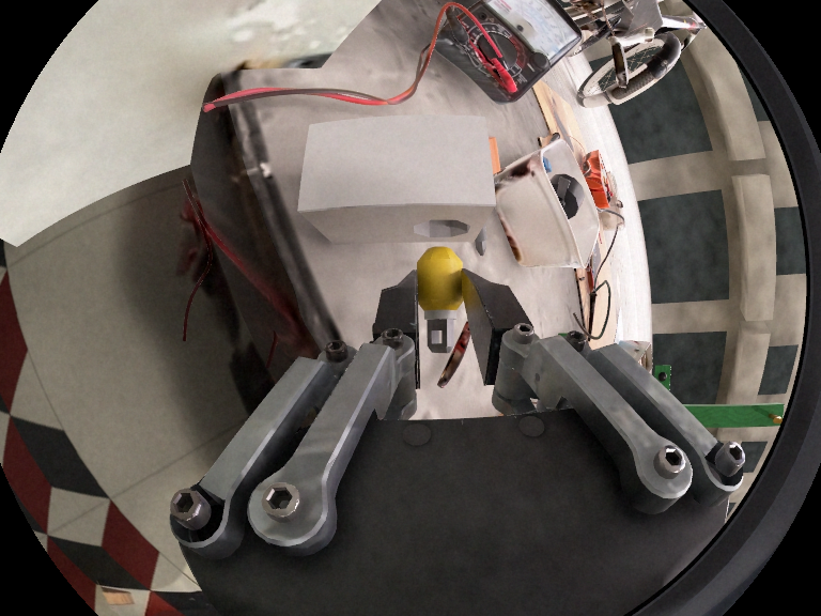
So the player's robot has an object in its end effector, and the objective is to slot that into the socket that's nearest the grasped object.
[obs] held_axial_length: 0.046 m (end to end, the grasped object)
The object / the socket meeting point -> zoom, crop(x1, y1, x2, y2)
crop(370, 190, 610, 430)
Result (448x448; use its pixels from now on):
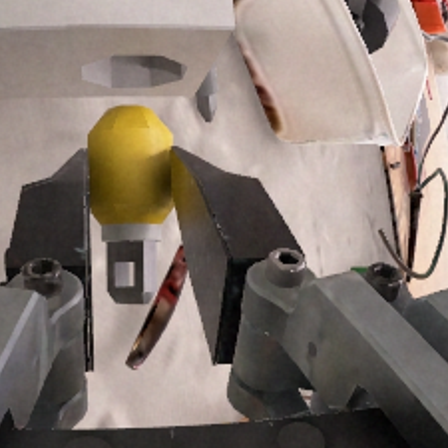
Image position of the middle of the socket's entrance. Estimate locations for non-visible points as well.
(133, 72)
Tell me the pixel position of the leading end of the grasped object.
(128, 110)
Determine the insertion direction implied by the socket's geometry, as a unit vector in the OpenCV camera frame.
[-0.01, -1.00, 0.06]
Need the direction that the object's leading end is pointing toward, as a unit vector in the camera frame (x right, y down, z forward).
[-0.01, -1.00, 0.07]
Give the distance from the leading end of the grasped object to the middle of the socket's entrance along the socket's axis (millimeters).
9
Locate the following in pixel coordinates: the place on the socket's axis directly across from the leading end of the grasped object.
(134, 108)
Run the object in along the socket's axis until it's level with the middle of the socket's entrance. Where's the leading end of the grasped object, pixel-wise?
(127, 74)
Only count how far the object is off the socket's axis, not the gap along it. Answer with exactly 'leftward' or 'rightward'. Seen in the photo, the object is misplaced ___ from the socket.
leftward
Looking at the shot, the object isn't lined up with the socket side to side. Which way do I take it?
Right
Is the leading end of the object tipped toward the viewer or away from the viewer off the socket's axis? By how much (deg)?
1° away
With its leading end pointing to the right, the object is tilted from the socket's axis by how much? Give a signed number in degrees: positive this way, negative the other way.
0
